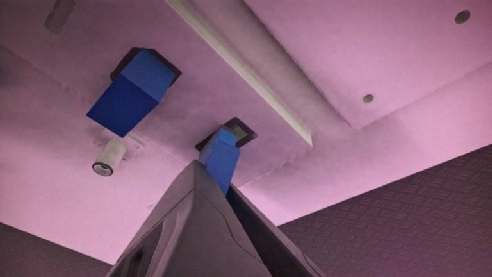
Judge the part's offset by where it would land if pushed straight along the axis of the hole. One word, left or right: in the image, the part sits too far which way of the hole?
left
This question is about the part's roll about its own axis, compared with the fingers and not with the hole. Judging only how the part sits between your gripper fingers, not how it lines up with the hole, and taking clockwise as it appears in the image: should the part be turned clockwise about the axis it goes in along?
Yes
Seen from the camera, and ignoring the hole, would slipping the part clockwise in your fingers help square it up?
Yes
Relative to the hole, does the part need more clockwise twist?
Yes.
